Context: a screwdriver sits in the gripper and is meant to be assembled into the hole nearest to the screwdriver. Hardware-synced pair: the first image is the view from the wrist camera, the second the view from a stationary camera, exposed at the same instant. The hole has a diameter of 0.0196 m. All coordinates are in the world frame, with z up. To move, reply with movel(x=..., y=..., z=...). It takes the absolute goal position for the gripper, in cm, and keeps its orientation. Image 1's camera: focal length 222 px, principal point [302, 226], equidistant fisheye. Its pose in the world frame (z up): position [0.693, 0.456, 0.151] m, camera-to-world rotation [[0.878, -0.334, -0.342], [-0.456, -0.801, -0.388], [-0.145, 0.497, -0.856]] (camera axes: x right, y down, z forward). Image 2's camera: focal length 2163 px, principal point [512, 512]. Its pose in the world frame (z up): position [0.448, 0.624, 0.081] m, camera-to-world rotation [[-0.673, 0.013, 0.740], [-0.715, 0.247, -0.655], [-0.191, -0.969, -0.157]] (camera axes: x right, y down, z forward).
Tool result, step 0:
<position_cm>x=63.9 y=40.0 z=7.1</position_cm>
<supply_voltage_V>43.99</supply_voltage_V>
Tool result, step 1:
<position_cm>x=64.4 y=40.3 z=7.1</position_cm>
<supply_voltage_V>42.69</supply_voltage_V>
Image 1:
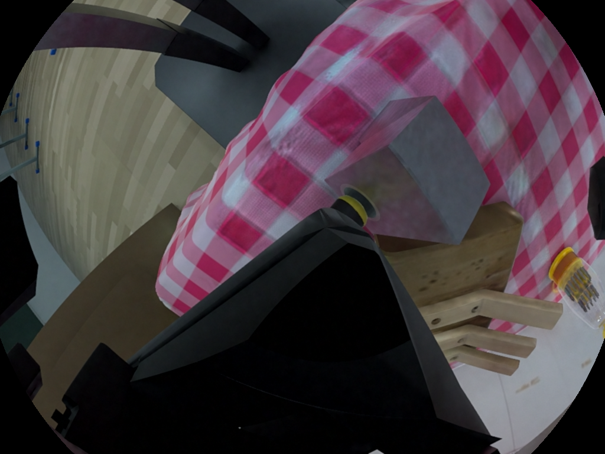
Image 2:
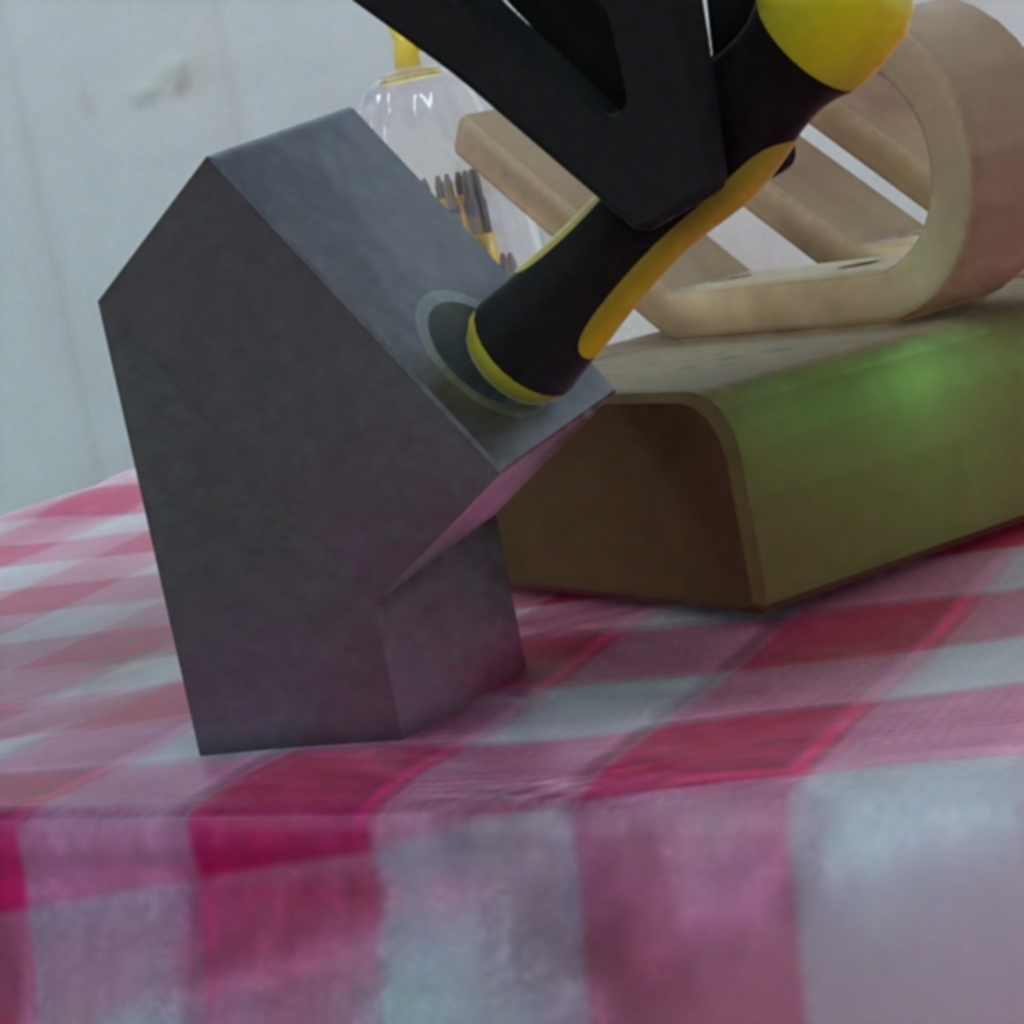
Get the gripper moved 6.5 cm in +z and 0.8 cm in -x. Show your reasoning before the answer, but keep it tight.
Now at x=64.4 y=40.3 z=7.1
Move by x=-0.8 y=0.0 z=6.5
x: 64.4 - 0.8 = 63.6
y: 40.3 + 0.0 = 40.3
z: 7.1 + 6.5 = 13.6
So: movel(x=63.6, y=40.3, z=13.6)

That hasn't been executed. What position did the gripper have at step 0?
x=63.9 y=40.0 z=7.1

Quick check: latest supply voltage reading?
42.69 V
